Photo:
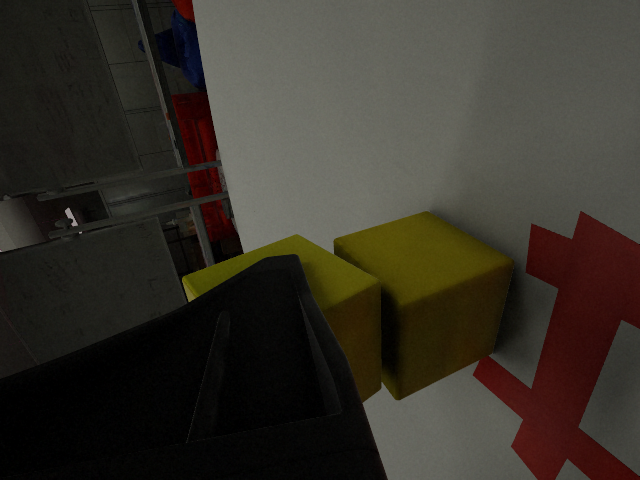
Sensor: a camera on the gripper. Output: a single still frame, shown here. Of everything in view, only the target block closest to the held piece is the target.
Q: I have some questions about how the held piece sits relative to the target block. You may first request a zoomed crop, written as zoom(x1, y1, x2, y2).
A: zoom(170, 150, 500, 480)
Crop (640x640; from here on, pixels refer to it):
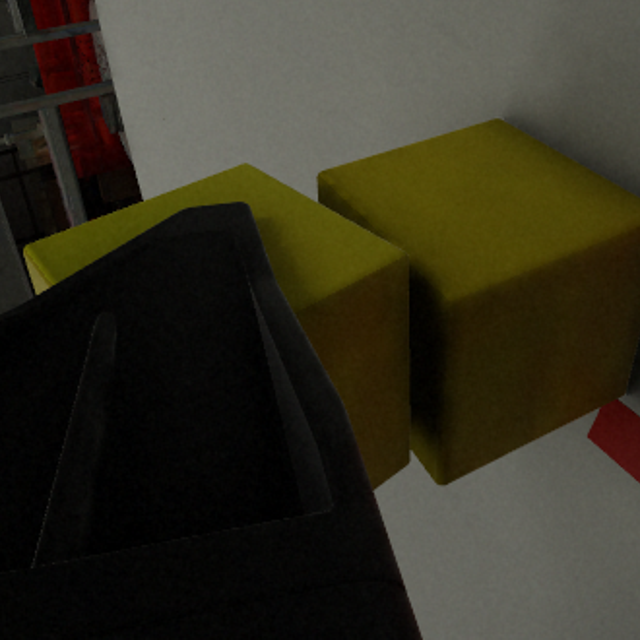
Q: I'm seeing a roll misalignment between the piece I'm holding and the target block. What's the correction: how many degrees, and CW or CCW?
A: 4° CW
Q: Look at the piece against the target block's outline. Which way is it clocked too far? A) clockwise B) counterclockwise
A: B
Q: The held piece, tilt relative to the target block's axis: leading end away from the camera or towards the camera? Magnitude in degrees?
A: Away, 10°
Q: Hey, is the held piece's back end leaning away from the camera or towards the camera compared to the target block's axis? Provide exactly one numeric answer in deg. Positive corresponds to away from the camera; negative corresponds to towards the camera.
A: -10
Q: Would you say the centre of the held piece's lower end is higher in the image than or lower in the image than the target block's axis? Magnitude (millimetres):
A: Higher, 7 mm
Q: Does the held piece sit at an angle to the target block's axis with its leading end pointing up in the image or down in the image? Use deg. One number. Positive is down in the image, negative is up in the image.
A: -7
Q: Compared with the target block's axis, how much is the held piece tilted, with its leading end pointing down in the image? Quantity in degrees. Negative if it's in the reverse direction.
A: -7
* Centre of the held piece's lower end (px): (325,304)
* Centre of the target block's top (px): (372,323)
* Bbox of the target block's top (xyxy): [313, 169, 449, 492]
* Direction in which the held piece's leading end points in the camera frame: [0.80, -0.32, 0.50]
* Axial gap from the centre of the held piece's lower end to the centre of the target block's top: 8 mm
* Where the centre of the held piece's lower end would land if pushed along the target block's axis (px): (361,290)
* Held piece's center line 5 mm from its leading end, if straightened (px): (303,312)
